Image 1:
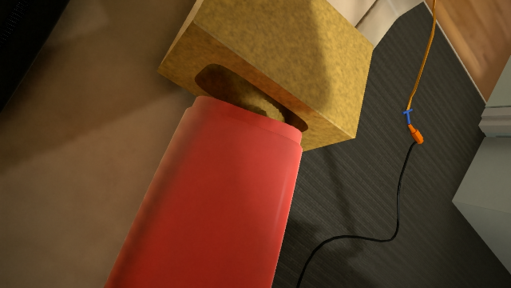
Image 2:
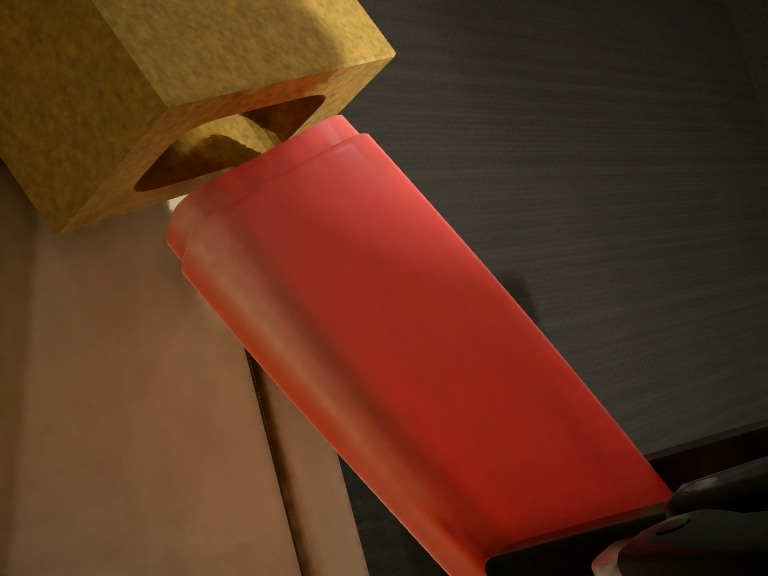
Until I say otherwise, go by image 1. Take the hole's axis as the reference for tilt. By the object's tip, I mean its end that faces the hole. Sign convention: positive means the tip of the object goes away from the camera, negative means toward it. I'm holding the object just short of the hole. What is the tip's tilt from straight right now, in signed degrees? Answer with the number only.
9
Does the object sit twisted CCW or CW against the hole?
It sits twisted 25° CCW.
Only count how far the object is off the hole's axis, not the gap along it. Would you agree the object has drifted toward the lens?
No
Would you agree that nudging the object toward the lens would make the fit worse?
No
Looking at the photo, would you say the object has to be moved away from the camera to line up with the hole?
No
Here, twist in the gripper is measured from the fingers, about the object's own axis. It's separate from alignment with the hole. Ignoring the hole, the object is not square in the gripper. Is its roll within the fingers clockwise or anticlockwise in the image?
Anticlockwise
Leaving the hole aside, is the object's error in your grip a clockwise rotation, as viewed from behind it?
No
